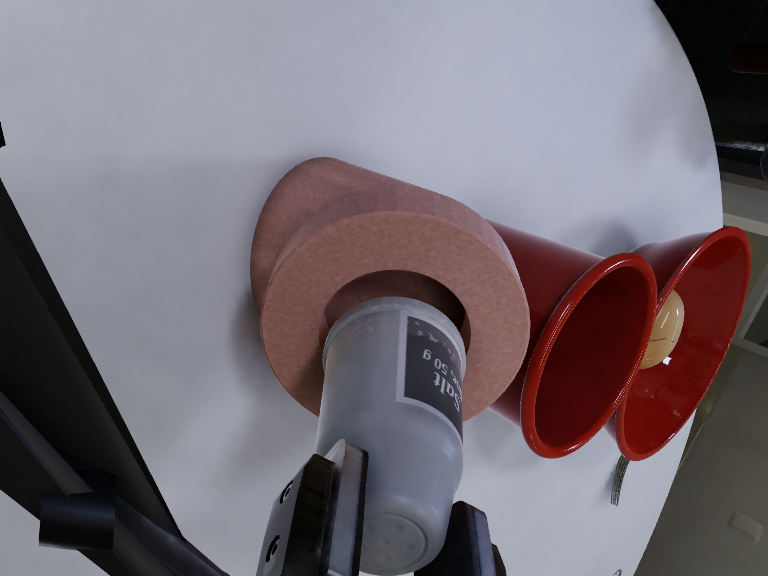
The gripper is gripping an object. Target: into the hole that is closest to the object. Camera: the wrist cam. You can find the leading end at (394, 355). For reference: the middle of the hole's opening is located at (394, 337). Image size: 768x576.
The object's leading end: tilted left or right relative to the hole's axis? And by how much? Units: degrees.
Right, 1°
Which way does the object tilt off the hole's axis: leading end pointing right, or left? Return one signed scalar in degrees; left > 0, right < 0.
-1
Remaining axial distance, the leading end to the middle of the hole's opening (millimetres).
2 mm
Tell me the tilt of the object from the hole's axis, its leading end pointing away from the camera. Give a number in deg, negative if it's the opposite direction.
0
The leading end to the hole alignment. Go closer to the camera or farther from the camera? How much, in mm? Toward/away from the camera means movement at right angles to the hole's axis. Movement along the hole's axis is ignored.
Closer, 6 mm
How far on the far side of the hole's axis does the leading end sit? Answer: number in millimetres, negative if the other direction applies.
+6
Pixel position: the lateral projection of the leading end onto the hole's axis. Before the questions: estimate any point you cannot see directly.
(394, 339)
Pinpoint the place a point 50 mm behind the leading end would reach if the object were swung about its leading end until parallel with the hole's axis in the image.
(392, 469)
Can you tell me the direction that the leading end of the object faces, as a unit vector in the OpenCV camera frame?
[0.05, -0.49, 0.87]
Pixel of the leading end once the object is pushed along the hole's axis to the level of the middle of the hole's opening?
(394, 352)
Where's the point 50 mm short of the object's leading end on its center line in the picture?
(388, 469)
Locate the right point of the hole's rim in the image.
(470, 338)
